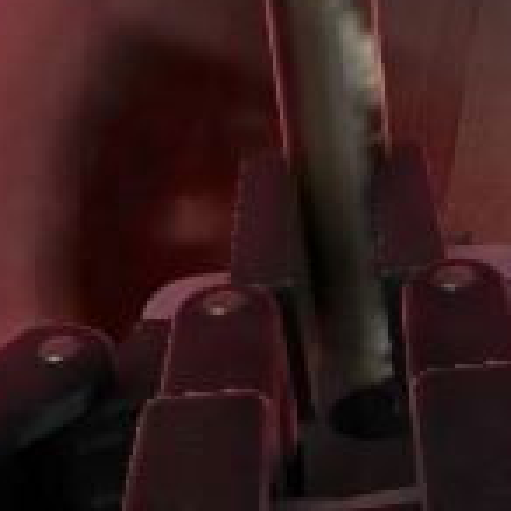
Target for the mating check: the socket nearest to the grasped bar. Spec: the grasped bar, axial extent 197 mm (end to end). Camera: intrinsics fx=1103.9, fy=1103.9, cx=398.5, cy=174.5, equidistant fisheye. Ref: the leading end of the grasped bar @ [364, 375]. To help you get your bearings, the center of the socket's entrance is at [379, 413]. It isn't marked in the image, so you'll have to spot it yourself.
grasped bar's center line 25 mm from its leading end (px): [347, 232]
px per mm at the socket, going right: 6.3
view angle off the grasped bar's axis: 58.2°
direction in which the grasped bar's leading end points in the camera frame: [0.09, 0.93, 0.37]
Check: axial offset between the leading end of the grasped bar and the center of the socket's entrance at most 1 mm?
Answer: no
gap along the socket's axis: 6.2 mm
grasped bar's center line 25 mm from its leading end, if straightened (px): [351, 227]
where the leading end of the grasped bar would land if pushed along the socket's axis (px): [367, 409]
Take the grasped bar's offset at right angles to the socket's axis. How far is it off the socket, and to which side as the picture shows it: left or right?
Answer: 1.8 mm to the left
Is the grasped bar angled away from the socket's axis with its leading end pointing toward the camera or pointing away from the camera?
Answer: away
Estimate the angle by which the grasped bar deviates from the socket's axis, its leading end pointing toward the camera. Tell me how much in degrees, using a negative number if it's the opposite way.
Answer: -3.8
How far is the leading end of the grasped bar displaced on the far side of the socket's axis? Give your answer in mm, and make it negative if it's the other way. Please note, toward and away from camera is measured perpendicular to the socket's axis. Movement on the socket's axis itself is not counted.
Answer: 1.6
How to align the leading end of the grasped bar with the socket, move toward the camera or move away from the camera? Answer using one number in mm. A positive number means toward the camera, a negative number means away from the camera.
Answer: 1.6
